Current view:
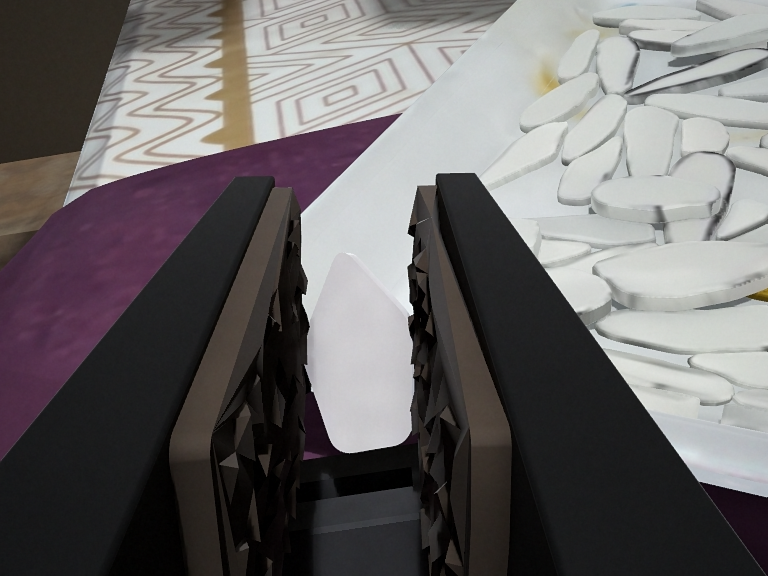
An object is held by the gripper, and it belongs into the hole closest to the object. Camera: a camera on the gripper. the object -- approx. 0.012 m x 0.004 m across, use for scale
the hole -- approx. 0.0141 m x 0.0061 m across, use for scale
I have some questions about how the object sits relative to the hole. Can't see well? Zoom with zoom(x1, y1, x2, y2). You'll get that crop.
zoom(160, 126, 610, 576)
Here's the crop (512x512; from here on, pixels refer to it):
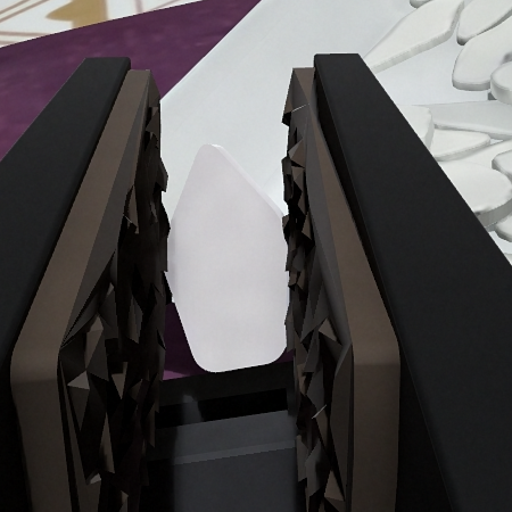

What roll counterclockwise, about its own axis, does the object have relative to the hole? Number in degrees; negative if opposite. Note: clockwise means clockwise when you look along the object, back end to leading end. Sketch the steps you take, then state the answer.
Across its leading end, its midline runs from [201, 369] to [289, 360]
Matched to the hole, that would run from [200, 370] to [289, 358]
So it's rolled about 8° clockwise
Answer: -8

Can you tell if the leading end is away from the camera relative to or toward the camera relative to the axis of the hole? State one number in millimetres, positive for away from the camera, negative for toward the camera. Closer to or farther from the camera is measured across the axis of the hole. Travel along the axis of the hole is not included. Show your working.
Leading end at [244, 364], hole at [217, 408]
Gap along the axis ≈ 5.2 mm
Pushed straight in, it lands at [253, 416]
Its miss has a component of 13.7 px toward the camera
Scale that way ≈ 3.73 px/mm
Offset = 13.7 / 3.73 = 3.7 mm
Answer: -3.7

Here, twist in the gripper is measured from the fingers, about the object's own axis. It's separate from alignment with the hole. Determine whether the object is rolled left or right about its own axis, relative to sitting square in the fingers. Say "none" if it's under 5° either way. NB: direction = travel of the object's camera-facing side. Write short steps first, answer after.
Across its leading end, its midline runs from [201, 369] to [289, 360]
Square in the fingers, that would run from [200, 371] to [289, 358]
So it's rolled about 10° left
Answer: left

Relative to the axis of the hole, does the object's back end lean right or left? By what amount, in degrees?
1° right

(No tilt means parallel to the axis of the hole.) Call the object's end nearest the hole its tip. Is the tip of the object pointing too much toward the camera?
Yes

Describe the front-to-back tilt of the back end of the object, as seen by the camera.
Leaning away from the camera
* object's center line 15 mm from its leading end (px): [223, 209]
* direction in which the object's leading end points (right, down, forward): [0.14, 0.99, 0.00]
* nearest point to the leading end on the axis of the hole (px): [209, 359]
